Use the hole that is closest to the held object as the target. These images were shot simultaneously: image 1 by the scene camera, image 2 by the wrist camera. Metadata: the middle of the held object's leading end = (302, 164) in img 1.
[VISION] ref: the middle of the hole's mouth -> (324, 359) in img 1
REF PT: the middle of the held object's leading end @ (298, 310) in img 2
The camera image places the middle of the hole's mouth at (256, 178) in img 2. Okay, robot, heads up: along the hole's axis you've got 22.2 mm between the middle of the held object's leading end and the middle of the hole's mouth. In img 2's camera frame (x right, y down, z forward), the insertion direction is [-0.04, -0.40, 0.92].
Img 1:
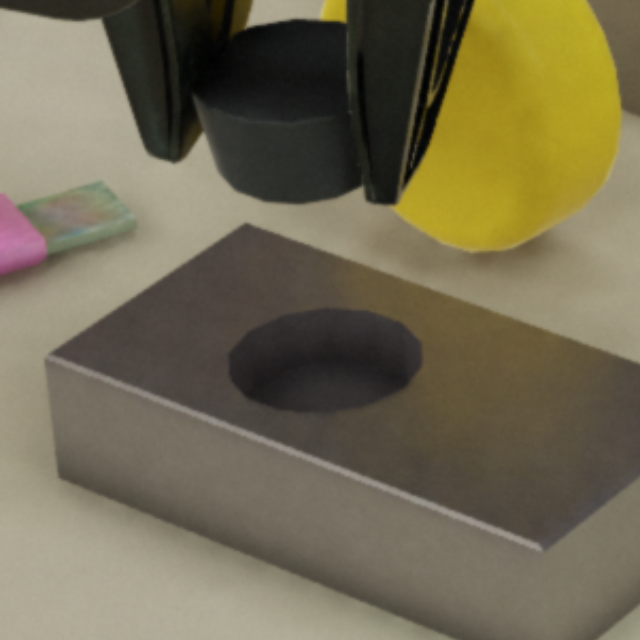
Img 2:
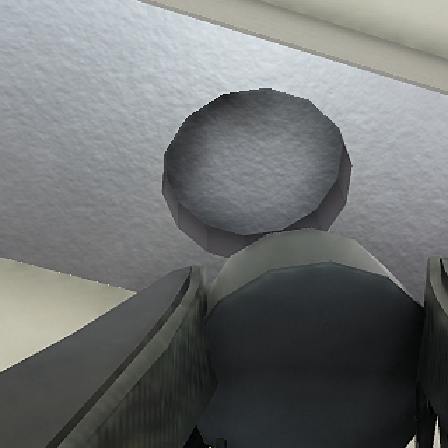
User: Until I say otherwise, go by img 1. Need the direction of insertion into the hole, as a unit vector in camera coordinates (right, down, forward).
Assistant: [0.05, 0.83, 0.56]
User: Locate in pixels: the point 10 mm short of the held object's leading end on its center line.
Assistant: (295, 84)
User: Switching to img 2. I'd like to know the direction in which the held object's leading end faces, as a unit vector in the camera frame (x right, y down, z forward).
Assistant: [-0.04, -0.38, 0.92]
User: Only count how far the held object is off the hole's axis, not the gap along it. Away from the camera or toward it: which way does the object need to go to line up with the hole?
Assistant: toward
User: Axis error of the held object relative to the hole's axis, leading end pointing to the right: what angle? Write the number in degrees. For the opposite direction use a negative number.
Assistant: 0
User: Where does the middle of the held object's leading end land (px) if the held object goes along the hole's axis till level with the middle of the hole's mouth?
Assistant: (278, 209)
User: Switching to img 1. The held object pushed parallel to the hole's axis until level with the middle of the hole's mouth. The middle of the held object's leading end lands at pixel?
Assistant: (316, 338)
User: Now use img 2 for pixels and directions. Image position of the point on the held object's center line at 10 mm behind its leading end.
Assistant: (311, 368)
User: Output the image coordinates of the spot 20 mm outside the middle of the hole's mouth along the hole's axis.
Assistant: (271, 263)
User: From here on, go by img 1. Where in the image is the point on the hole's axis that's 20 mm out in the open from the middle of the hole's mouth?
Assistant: (312, 203)
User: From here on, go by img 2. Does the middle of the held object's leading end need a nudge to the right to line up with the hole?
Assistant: No
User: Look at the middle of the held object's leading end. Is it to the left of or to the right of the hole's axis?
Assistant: Right
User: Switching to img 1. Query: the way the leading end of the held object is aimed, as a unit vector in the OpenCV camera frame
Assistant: [0.06, 0.82, 0.57]
